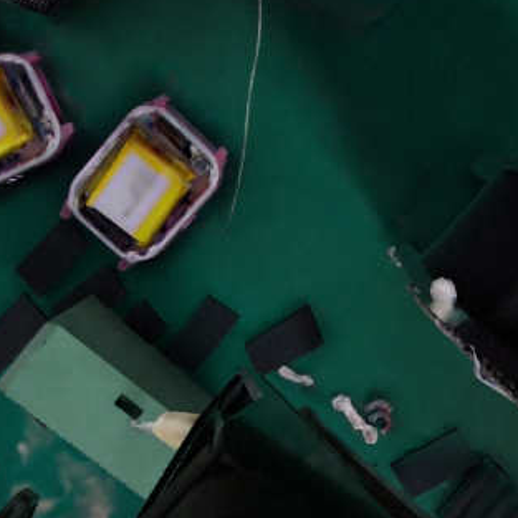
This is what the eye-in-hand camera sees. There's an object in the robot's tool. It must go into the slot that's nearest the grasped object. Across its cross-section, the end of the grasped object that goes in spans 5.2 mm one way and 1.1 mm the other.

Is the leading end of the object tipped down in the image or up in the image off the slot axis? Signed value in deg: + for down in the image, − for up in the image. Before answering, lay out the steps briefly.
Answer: Leading end at (134, 425)
30 mm back along its center line: (166, 431)
If it were straight, that would be at (160, 439)
The difference has a component of 8.4 px up in the image
At about 4.67 px/mm, that's 8.4 / 4.67 = 1.8 mm
Its rear end leans asin(1.8 / 30) = 3° that way, so its leading end points down in the image
=> +3

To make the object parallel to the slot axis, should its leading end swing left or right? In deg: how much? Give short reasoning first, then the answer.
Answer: Leading end at (134, 425)
30 mm back along its center line: (166, 431)
If it were straight, that would be at (160, 439)
The difference has a component of 5.1 px right
At about 4.55 px/mm, that's 5.1 / 4.55 = 1.1 mm
Its rear end leans asin(1.1 / 30) = 2° that way, so its leading end points left
=> 2° right

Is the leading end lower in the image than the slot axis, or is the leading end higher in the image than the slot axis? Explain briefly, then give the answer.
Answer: Leading end at (134, 425), slot at (128, 407)
Gap along the axis ≈ 1.5 mm
Pushed straight in, it lands at (133, 424)
Its miss has a component of 17.7 px down in the image
Scale that way ≈ 4.07 px/mm
Offset = 17.7 / 4.07 = 4.3 mm
=> Lower

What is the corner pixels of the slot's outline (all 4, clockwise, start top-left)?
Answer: (121, 393), (144, 410), (136, 421), (113, 403)

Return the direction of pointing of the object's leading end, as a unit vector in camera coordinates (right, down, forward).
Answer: [-0.36, 0.13, 0.92]
